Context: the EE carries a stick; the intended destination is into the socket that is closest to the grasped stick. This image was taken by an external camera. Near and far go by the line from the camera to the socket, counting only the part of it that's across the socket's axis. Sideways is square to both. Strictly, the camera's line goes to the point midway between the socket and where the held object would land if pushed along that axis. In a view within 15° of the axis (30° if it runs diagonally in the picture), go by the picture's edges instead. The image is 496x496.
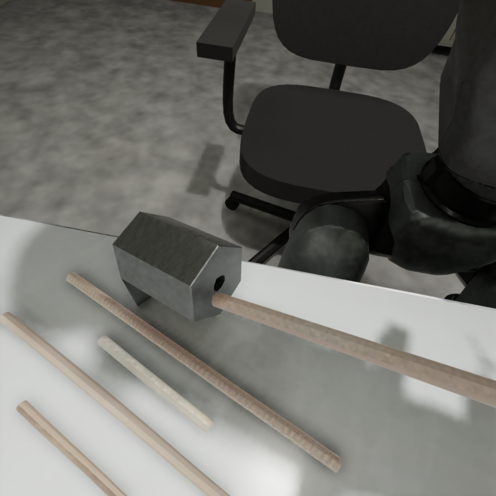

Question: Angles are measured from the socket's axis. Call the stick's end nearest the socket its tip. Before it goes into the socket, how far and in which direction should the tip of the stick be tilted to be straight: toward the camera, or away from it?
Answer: 12° toward the camera
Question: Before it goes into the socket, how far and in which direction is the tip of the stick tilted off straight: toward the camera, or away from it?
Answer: 12° away from the camera
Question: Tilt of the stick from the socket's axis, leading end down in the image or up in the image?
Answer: down
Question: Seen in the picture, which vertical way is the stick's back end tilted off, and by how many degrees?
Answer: Up, 8°
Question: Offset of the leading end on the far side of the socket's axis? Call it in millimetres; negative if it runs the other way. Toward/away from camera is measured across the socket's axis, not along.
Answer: -1.5
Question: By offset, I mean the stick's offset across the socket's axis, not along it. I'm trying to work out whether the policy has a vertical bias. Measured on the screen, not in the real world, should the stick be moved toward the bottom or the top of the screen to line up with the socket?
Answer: Top
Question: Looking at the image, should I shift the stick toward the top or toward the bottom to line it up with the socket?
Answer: Shift it toward the top of the image.
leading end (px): (216, 299)
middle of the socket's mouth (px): (219, 283)
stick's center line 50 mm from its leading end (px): (313, 332)
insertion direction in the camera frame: [-0.83, -0.34, 0.45]
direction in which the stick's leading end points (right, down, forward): [-0.80, -0.14, 0.59]
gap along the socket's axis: 3.4 mm
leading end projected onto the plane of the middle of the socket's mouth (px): (210, 296)
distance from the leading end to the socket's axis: 7.7 mm
